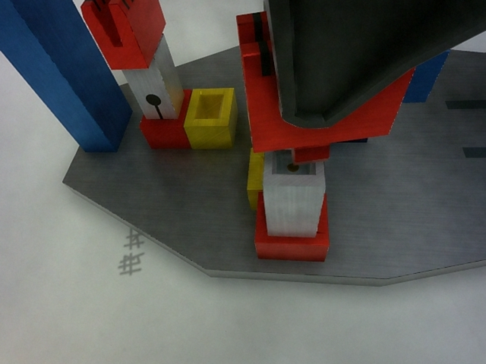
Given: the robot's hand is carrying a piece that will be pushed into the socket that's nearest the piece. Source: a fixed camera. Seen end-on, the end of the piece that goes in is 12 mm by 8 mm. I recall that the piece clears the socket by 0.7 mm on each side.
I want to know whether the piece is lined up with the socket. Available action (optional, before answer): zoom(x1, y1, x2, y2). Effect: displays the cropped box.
zoom(230, 100, 360, 230)
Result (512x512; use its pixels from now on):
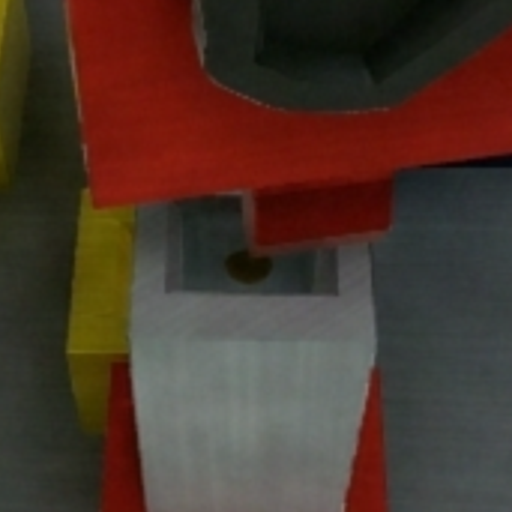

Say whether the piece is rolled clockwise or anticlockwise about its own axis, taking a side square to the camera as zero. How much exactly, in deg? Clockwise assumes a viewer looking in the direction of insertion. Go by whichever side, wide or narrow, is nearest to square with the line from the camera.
anticlockwise, 17°

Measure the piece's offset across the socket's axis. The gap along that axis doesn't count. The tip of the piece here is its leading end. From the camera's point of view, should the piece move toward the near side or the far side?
Toward the near side.

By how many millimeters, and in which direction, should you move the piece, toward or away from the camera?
1 mm toward the camera

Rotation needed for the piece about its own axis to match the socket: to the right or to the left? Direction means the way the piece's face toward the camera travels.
left

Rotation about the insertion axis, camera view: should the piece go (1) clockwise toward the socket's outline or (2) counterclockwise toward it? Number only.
1

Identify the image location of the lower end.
(311, 233)

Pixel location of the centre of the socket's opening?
(250, 243)

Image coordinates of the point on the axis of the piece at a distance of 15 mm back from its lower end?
(324, 120)

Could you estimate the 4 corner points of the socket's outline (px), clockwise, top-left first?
(174, 199), (328, 200), (332, 291), (170, 289)

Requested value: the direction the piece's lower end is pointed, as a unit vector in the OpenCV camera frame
[0.10, 0.56, 0.82]

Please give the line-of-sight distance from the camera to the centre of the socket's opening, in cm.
11.8 cm

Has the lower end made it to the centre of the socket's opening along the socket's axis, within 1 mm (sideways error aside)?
yes

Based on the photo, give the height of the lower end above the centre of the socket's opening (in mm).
1 mm

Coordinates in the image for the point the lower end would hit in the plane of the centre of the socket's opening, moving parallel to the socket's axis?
(310, 237)

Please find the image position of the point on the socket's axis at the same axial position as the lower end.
(251, 240)

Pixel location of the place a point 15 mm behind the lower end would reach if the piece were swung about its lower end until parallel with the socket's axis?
(322, 122)
